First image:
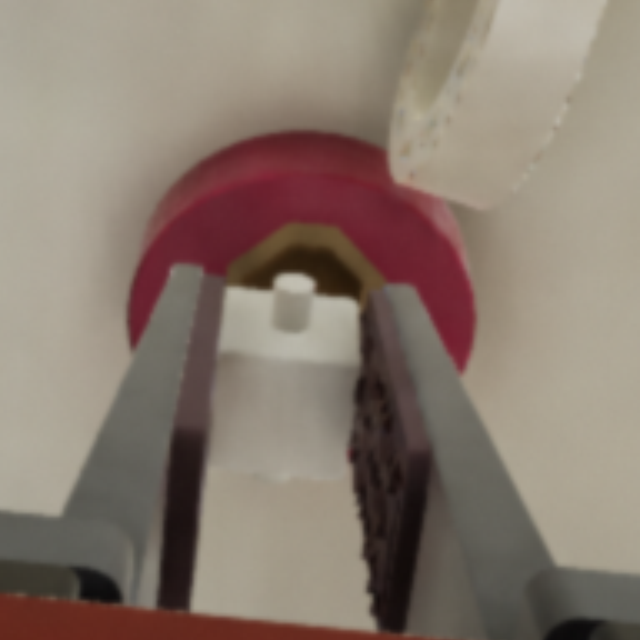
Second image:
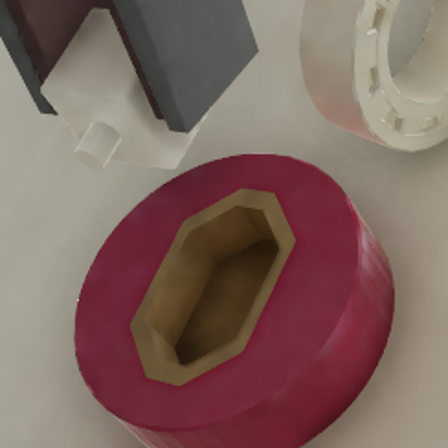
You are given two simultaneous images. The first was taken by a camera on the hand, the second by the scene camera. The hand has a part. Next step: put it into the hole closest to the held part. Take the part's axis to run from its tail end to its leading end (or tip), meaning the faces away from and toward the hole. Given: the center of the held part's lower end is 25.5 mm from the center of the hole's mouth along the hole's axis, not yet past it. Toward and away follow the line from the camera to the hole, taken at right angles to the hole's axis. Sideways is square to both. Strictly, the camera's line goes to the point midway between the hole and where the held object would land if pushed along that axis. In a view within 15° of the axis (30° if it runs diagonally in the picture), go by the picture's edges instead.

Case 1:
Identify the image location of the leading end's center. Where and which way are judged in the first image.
[283, 347]

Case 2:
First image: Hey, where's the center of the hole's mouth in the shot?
[299, 331]

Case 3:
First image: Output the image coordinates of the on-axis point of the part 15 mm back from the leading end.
[281, 410]

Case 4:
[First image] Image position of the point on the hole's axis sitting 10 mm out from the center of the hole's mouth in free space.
[298, 368]

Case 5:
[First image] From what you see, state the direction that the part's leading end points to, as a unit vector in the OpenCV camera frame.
[0.09, -0.54, 0.84]

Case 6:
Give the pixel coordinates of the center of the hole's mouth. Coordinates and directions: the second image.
[212, 283]

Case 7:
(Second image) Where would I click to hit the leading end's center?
[158, 123]

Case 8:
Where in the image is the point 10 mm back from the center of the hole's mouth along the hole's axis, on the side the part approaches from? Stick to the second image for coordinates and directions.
[183, 250]

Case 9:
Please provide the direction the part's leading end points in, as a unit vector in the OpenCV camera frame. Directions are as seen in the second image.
[0.40, 0.62, 0.67]

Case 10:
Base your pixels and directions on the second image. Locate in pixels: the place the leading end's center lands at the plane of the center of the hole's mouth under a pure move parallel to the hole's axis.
[230, 212]

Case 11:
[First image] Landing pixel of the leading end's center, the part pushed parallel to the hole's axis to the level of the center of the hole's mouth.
[287, 252]

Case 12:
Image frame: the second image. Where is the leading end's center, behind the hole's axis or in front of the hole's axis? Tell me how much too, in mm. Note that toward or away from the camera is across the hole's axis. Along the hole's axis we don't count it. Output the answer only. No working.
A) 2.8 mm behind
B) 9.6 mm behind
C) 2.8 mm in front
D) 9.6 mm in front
B

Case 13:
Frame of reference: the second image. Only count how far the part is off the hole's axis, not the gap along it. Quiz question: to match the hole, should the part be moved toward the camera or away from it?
Toward it

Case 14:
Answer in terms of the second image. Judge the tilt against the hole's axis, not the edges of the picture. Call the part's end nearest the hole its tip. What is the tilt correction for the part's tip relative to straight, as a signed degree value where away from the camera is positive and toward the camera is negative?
+2°

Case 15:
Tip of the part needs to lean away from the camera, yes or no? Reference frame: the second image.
Yes

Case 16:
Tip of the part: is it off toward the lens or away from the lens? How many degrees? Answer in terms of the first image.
Away from the lens, 3°
